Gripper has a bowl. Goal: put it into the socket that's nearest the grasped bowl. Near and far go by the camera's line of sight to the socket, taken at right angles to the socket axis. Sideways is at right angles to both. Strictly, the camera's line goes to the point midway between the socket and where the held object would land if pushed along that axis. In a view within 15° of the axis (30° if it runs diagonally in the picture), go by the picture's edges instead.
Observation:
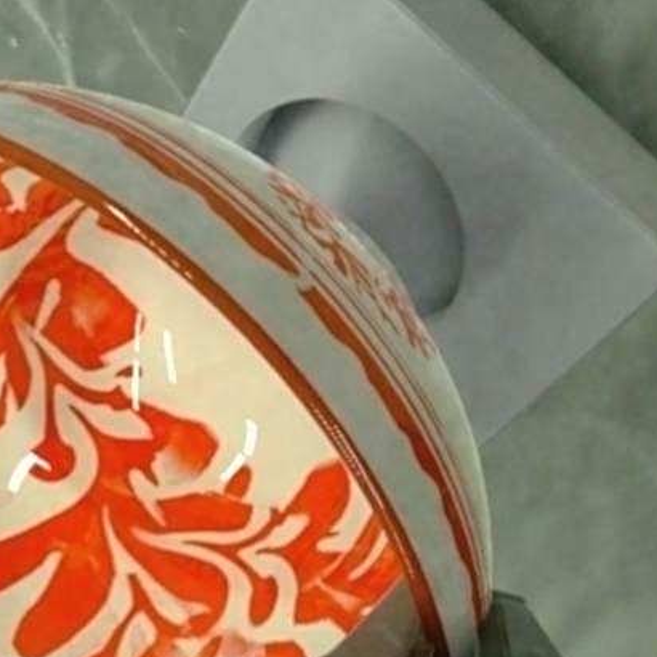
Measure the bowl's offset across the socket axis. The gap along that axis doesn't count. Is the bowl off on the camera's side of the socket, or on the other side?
the camera's side
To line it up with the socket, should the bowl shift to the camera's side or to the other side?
the other side
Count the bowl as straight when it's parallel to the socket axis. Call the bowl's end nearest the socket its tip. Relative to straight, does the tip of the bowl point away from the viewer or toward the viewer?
toward
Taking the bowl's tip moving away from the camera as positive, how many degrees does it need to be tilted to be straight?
3°
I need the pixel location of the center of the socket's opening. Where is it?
[337, 231]
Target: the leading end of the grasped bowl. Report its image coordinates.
[293, 319]
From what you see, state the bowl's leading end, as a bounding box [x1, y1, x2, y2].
[173, 181, 425, 441]
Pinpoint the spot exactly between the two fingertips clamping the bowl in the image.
[462, 576]
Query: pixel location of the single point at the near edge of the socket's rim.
[424, 150]
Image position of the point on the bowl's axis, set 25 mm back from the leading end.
[205, 398]
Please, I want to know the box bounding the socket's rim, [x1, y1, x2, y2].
[221, 97, 463, 350]
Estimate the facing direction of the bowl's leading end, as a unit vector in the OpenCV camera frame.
[0.47, -0.51, 0.73]
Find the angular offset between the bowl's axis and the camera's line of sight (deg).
44
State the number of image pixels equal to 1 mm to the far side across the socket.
4.1
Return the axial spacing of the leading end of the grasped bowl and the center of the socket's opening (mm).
41.8
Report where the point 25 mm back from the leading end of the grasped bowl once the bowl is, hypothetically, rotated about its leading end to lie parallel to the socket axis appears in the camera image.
[211, 397]
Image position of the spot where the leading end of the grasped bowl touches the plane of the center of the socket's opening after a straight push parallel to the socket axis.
[398, 220]
